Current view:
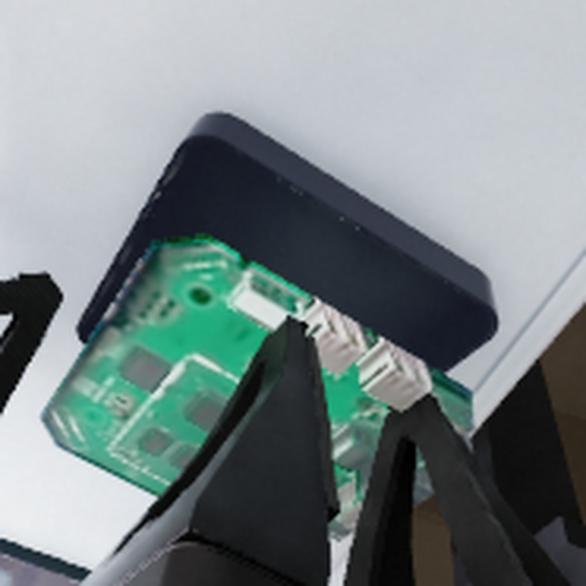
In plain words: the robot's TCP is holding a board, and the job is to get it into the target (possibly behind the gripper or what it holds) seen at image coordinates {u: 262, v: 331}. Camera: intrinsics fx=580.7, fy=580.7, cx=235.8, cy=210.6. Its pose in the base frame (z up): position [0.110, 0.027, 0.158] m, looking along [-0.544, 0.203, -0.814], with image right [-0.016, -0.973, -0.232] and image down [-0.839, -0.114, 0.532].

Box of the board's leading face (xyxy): [30, 213, 500, 559]
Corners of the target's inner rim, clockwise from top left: (194, 126), (508, 322), (308, 472), (72, 338)
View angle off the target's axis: 46°
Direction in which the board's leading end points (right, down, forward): [0.15, -0.50, 0.85]
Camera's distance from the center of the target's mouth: 20.1 cm
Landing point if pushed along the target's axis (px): (260, 346)
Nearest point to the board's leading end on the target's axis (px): (242, 403)
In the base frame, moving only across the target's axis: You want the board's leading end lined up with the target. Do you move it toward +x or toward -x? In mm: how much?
+x, 7 mm
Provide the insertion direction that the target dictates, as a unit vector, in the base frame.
[0.00, 0.00, -1.00]
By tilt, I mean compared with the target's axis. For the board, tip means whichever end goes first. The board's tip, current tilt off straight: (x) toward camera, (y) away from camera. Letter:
y
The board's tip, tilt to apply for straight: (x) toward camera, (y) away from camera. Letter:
x
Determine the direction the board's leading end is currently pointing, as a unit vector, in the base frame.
[-0.04, 0.08, -1.00]
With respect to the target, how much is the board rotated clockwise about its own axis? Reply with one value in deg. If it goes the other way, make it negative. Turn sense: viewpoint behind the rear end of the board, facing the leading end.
1
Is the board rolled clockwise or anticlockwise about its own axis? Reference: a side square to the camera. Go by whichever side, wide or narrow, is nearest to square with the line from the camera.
Clockwise
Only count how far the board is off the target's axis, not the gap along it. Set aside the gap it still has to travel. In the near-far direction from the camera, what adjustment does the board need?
Move it nearer the camera.
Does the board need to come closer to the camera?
Yes.
